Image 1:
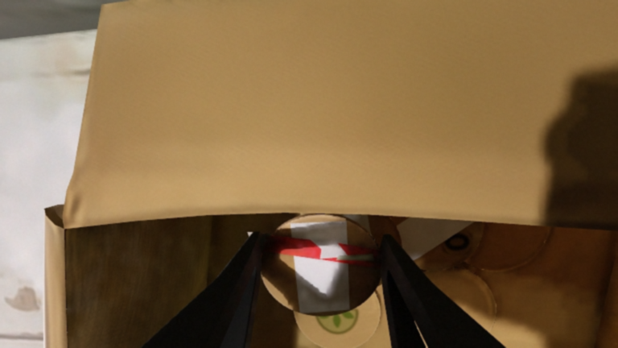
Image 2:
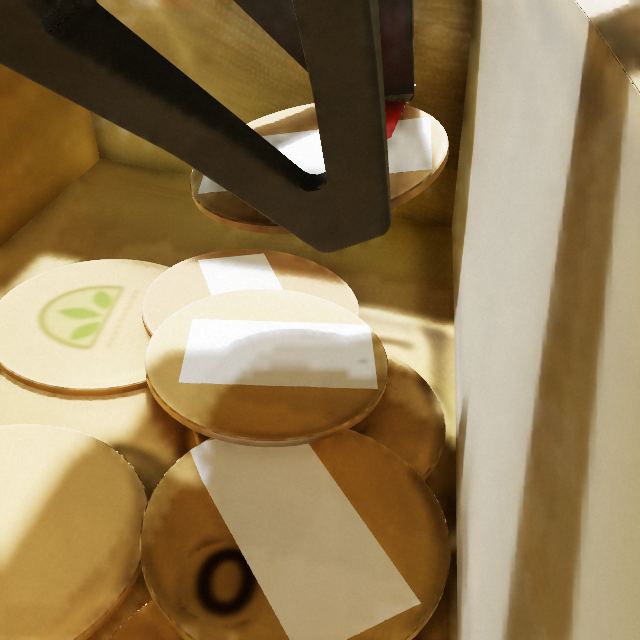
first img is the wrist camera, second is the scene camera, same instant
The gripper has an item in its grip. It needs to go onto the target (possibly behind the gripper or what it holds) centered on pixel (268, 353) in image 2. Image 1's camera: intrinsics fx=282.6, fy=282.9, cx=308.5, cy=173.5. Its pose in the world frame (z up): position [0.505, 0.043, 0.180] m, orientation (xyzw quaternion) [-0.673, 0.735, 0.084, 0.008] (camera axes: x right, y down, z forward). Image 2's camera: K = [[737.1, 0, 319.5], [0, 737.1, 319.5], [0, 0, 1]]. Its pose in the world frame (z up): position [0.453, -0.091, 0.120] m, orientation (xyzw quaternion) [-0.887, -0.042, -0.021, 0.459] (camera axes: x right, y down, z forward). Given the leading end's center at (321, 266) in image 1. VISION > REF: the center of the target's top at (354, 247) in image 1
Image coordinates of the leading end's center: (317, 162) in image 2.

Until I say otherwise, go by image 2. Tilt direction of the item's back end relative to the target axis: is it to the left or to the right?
left
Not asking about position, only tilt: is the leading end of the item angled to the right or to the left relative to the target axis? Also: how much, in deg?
13.9 degrees right
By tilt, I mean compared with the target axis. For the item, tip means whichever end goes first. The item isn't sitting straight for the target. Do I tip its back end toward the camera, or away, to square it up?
Away
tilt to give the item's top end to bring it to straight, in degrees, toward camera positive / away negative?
-3.6°
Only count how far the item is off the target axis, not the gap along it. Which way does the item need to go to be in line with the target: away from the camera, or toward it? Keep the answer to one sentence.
It needs to go toward the camera.
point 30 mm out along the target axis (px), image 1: (356, 270)
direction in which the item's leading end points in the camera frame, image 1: [0.03, -0.34, 0.94]
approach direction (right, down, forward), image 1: [0.13, -0.11, 0.99]
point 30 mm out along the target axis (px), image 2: (273, 239)
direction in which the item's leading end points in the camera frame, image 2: [0.17, 0.77, 0.62]
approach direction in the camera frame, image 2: [-0.08, 0.81, 0.58]
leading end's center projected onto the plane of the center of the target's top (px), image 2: (305, 317)
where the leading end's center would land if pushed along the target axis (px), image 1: (326, 237)
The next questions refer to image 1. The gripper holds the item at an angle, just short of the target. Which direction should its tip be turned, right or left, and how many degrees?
Right, 5.9 degrees
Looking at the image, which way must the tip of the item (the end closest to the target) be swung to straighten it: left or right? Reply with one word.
right
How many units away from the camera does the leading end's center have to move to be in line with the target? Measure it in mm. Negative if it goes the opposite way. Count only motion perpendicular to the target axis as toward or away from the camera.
5.4
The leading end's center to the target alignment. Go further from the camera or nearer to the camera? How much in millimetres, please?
5.4 mm further
